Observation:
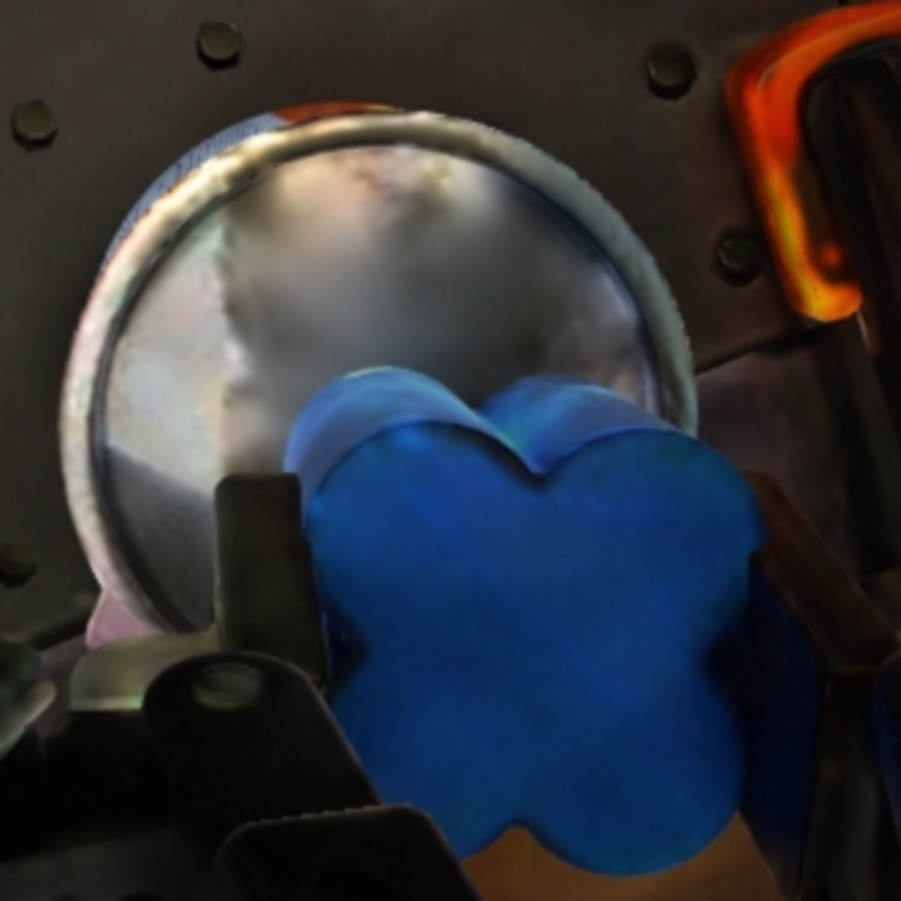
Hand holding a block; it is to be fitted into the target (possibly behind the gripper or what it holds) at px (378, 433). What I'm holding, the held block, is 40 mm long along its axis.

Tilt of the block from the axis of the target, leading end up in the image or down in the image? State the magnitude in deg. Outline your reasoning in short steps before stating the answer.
Leading end at (463, 552)
30 mm back along its center line: (510, 624)
If it were straight, that would be at (518, 641)
The difference has a component of 16.9 px up in the image
At about 11.34 px/mm, that's 16.9 / 11.34 = 1.5 mm
Its back end leans asin(1.5 / 30) = 3° that way, so its leading end points down in the image
Answer: down, 3°
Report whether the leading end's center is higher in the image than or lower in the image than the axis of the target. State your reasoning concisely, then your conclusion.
Leading end at (463, 552), target at (378, 433)
Gap along the axis ≈ 3.6 mm
Pushed straight in, it lands at (457, 543)
Its miss has a component of 109.8 px down in the image
Scale that way ≈ 9.61 px/mm
Offset = 109.8 / 9.61 = 11.4 mm
Answer: lower
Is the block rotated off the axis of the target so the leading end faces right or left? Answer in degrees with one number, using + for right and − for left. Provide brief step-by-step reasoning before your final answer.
Leading end at (463, 552)
30 mm back along its center line: (510, 624)
If it were straight, that would be at (518, 641)
The difference has a component of 8.9 px left
At about 11.74 px/mm, that's 8.9 / 11.74 = 0.8 mm
Its back end leans asin(0.8 / 30) = 2° that way, so its leading end points right
Answer: 2
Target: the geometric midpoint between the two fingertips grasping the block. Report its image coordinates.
(487, 565)
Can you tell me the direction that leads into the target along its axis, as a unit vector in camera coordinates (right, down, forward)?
[-0.01, -0.18, 0.98]
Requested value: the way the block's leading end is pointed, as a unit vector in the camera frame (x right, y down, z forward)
[0.01, -0.13, 0.99]
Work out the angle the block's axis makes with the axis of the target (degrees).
3°
